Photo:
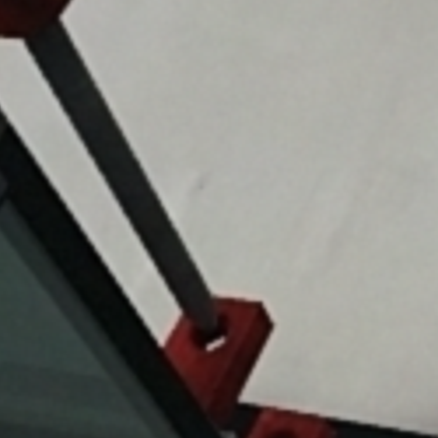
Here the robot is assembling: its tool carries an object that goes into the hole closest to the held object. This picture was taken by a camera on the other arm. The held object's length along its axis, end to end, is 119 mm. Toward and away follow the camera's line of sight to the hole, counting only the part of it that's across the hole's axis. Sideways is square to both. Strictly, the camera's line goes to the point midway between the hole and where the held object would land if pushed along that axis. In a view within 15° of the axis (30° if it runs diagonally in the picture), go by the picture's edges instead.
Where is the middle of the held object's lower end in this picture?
(210, 326)
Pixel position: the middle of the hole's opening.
(208, 331)
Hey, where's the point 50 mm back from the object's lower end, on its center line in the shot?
(113, 157)
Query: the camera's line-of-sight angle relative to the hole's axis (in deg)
48.5 degrees
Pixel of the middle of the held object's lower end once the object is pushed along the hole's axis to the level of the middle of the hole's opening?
(215, 334)
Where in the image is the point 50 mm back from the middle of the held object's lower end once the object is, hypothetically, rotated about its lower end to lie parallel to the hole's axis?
(109, 159)
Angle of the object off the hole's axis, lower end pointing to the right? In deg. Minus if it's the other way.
-1.2
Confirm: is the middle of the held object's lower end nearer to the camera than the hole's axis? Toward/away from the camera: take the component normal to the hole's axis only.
yes
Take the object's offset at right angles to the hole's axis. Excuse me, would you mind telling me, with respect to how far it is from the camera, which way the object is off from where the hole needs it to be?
Too near the camera
